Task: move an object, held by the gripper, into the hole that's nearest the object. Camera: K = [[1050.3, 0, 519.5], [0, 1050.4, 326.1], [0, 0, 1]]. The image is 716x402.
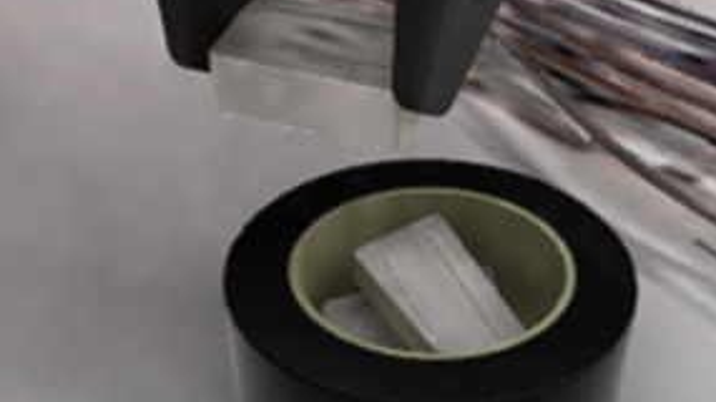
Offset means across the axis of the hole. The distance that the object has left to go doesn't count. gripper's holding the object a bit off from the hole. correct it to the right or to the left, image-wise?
to the right
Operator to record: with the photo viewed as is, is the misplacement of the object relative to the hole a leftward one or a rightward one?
Leftward
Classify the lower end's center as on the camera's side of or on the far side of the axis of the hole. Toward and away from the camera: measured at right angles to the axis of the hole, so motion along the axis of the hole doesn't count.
far side
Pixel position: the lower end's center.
(327, 96)
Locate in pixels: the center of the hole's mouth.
(434, 264)
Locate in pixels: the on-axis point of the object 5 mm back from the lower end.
(324, 62)
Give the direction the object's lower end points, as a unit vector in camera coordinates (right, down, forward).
[-0.06, 0.76, 0.64]
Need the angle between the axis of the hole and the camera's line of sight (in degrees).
53
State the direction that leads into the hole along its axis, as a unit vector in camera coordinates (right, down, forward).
[-0.07, 0.77, 0.64]
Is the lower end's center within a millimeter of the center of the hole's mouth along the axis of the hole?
no
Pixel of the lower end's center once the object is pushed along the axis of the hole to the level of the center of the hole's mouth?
(333, 217)
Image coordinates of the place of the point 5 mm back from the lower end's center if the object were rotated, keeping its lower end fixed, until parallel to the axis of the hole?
(325, 62)
